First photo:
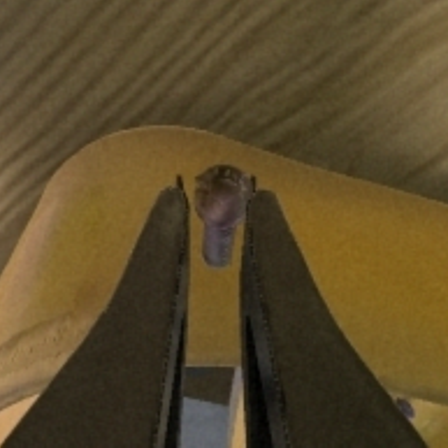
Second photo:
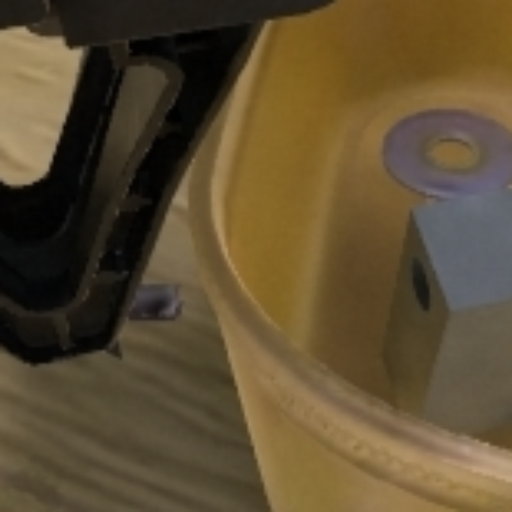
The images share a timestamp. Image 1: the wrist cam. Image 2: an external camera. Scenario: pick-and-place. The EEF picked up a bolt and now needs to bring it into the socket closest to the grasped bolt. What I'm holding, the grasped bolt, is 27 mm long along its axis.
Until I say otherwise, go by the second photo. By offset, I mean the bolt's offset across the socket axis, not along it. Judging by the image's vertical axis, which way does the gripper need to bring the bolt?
Down

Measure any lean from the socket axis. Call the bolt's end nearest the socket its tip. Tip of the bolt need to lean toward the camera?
Yes

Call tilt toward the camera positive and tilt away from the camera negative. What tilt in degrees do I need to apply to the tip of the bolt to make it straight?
+9°

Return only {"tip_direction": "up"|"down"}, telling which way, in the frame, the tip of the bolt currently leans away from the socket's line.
{"tip_direction": "down"}

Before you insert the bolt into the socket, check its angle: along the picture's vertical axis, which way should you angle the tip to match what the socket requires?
Up

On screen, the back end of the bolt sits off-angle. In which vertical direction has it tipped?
Up

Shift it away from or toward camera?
Toward

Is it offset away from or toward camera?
Away

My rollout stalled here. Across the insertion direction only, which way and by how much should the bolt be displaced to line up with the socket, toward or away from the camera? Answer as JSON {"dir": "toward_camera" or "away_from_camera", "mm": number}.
{"dir": "toward_camera", "mm": 1.2}
